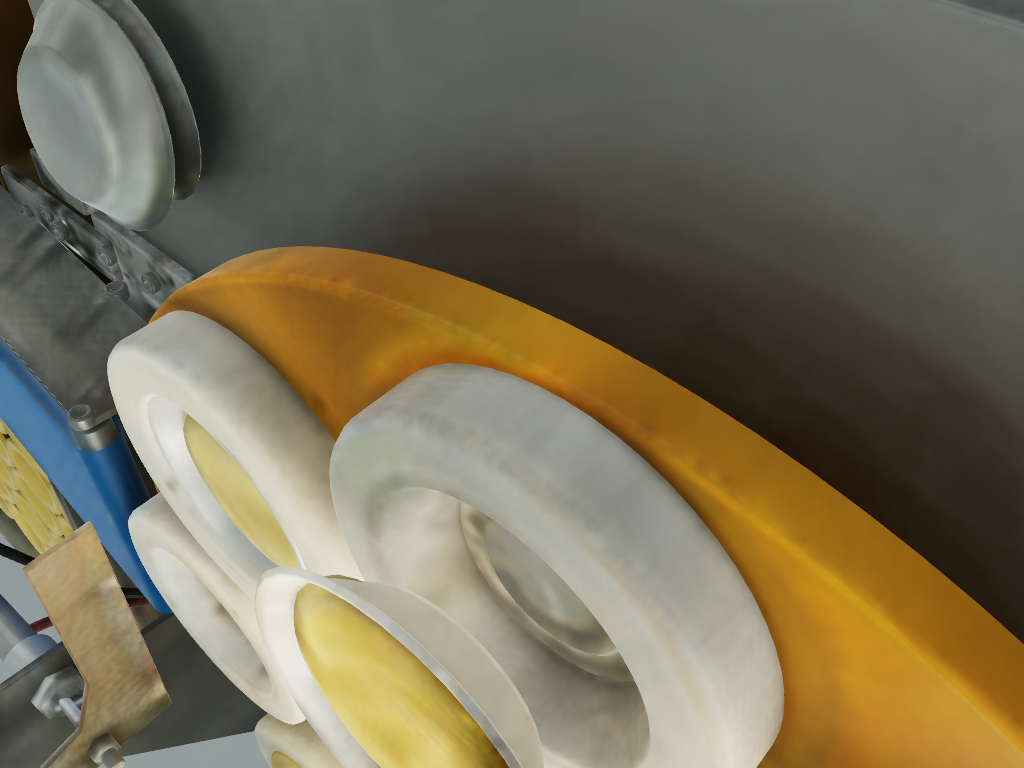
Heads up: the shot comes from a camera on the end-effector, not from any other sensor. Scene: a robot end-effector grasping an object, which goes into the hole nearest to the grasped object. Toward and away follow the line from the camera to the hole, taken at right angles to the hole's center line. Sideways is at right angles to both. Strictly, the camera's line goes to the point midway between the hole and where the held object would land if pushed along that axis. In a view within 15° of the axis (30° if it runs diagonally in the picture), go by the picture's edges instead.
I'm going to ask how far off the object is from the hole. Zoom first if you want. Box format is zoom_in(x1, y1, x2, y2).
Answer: zoom_in(290, 278, 780, 768)
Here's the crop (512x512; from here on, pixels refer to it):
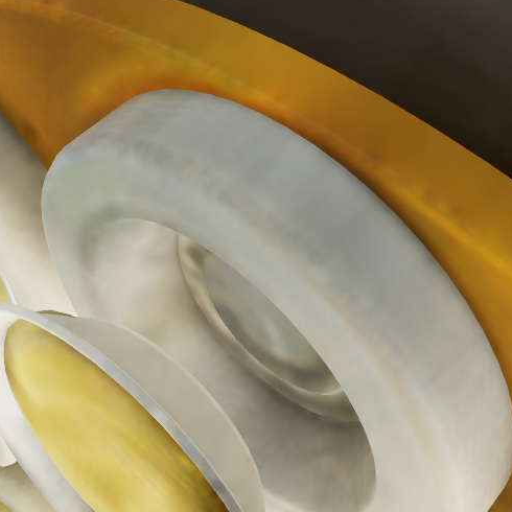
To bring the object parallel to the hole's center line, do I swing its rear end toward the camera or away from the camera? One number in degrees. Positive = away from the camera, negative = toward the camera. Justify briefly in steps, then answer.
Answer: If it were straight, the object would be seen about 71° from end-on
It's seen about 68° from end-on
Its rear end leans 71 - 68 = 3° toward the camera, so its leading end points away from the camera
Final answer: 3
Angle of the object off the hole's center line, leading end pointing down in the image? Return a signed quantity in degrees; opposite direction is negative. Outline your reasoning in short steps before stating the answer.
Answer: Leading end at [162, 421]
10 mm back along its center line: [124, 460]
If it were straight, that would be at [123, 459]
The difference has a component of 1.5 px down in the image
At about 5.74 px/mm, that's 1.5 / 5.74 = 0.3 mm
Its rear end leans asin(0.3 / 10) = 2° that way, so its leading end points up in the image
Final answer: -2
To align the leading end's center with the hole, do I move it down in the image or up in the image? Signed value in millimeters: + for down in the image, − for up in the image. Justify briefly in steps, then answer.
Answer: Leading end at [162, 421], hole at [223, 372]
Gap along the axis ≈ 15.3 mm
Pushed straight in, it lands at [219, 366]
Its miss has a component of 7.2 px up in the image
Scale that way ≈ 5.33 px/mm
Offset = 7.2 / 5.33 = 1.4 mm
Final answer: 1.4
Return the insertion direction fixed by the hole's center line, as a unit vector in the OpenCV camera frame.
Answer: [0.67, -0.52, 0.54]
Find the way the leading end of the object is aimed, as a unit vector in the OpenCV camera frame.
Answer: [0.63, -0.51, 0.58]
